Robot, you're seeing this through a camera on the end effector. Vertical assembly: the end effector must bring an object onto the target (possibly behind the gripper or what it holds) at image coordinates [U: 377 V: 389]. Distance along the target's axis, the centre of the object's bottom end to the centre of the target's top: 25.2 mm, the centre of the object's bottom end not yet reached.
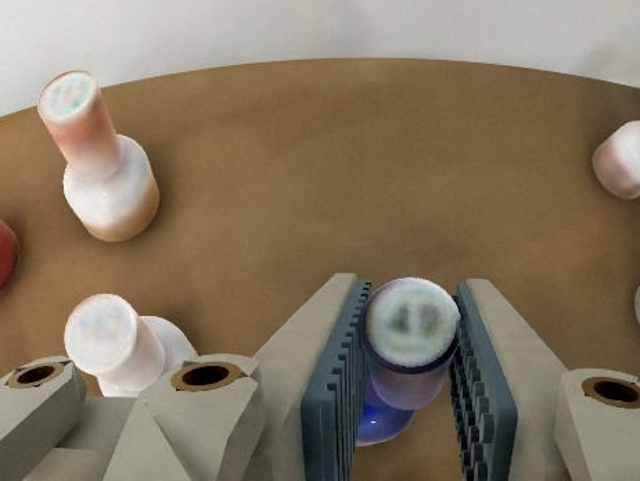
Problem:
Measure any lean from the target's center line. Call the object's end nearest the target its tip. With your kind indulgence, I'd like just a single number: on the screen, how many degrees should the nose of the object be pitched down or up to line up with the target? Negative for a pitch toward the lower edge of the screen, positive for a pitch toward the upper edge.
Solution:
+4°
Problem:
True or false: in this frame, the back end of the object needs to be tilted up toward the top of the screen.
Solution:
False
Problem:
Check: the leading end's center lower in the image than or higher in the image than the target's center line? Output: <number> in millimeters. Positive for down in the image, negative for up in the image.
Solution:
-0.3
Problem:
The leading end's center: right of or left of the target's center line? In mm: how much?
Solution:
1.7 mm right
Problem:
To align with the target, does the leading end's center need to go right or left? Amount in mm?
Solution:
1.7 mm left
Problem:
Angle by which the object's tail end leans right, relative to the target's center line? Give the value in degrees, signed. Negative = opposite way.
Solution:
-14
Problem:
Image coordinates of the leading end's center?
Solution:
[407, 375]
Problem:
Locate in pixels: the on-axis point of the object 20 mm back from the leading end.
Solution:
[408, 352]
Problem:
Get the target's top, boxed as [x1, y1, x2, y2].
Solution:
[345, 357, 409, 422]
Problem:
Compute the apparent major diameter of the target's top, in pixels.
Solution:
65
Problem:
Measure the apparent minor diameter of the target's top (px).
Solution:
63
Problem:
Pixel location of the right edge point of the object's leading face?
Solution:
[443, 374]
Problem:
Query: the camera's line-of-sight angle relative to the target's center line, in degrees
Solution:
14
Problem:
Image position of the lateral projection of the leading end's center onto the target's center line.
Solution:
[400, 376]
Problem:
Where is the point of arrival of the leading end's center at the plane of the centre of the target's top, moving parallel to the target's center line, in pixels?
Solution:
[383, 389]
